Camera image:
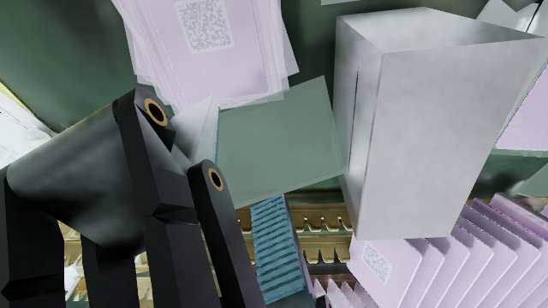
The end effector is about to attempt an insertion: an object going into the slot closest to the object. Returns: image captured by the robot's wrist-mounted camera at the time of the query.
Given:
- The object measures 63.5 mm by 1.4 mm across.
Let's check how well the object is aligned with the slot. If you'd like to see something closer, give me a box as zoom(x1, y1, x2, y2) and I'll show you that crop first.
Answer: zoom(200, 0, 430, 230)
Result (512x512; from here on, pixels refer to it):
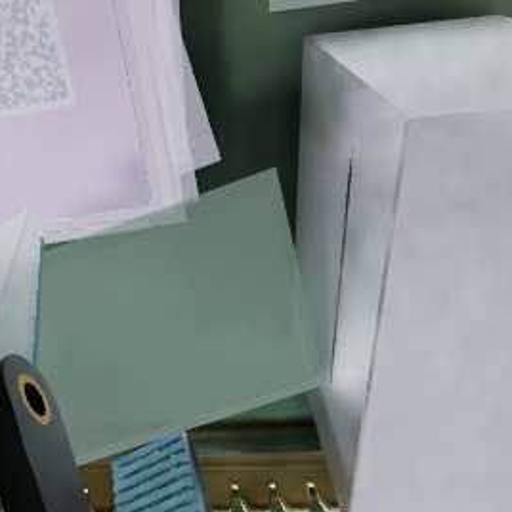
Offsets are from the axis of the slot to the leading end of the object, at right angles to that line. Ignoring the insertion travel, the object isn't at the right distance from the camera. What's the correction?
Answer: Bring it closer to the camera.
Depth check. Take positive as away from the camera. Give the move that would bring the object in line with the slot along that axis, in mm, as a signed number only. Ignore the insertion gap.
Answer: -5.4
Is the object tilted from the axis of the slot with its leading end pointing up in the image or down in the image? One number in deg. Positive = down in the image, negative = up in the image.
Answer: -15
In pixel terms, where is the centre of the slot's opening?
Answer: (339, 287)
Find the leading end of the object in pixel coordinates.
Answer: (303, 289)
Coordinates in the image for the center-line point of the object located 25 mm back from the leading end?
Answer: (205, 323)
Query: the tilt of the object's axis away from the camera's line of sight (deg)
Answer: 80
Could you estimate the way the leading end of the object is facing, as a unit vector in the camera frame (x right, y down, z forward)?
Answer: [0.94, -0.33, -0.09]
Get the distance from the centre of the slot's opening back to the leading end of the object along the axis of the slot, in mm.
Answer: 7.3
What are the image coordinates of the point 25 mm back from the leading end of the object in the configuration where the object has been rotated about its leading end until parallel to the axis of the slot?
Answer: (200, 297)
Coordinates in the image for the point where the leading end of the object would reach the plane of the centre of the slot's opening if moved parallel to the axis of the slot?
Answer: (333, 287)
